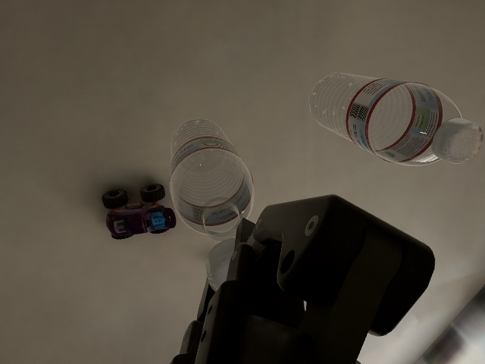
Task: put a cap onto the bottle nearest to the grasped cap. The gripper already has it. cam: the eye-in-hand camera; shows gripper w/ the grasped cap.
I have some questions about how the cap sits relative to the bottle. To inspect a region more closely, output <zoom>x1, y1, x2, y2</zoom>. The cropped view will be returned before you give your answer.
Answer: <zoom>150, 170, 290, 310</zoom>
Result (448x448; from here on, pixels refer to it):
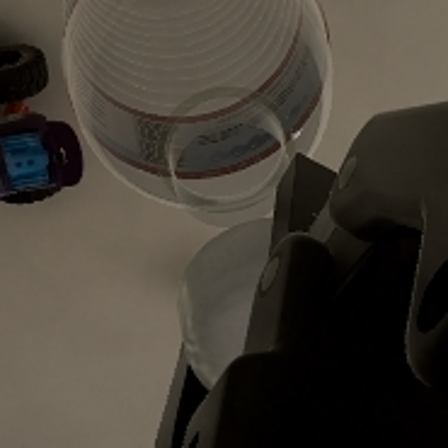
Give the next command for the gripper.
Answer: It's lined up and straight, so slide it straight on.
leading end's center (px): (267, 293)
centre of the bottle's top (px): (232, 176)
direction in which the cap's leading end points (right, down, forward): [-0.17, -0.37, 0.91]
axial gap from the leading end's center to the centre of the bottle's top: 38.5 mm
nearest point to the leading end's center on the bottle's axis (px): (263, 294)
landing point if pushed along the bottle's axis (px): (235, 175)
